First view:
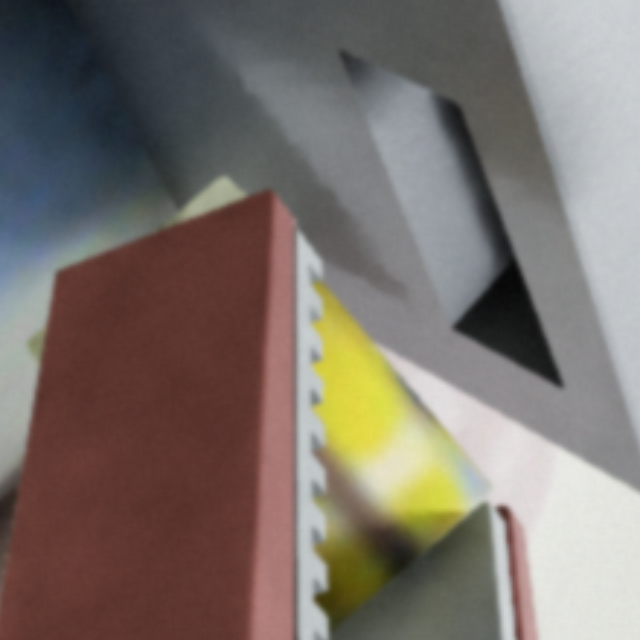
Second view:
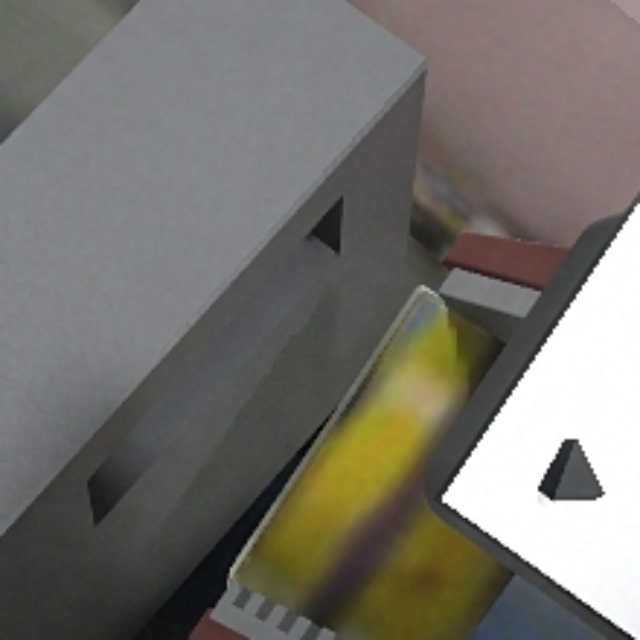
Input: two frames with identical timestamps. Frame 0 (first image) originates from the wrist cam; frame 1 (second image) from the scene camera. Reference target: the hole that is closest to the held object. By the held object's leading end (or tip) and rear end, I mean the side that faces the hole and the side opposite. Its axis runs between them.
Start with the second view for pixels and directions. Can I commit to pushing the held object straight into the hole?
Not yet. Tilt the held object's rear end 4° down in the image and 16° toward the camera, pivoting on its leading end. Roll it 24° clockwise, as seen from its rear end. Then slide it straight in.
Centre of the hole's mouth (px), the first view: (457, 228)
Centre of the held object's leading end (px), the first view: (363, 334)
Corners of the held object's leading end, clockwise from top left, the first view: (224, 173), (261, 207), (498, 491), (452, 444)
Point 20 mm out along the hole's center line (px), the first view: (306, 392)
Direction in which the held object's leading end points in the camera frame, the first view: [0.75, -0.66, 0.06]
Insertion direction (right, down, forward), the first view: [0.65, -0.68, 0.33]
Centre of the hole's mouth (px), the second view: (218, 361)
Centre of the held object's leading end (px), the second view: (323, 435)
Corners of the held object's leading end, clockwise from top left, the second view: (419, 282), (424, 289), (223, 592), (226, 574)
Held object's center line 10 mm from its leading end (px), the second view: (409, 492)
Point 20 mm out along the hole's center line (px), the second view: (379, 483)
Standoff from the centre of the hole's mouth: 13 mm
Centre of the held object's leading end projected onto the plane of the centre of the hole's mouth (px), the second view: (221, 358)
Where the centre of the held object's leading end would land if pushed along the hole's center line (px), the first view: (458, 231)

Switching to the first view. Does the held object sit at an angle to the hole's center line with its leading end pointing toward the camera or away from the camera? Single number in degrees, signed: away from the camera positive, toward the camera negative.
-16

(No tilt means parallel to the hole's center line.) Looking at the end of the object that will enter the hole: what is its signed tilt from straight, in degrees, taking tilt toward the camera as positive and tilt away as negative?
16°
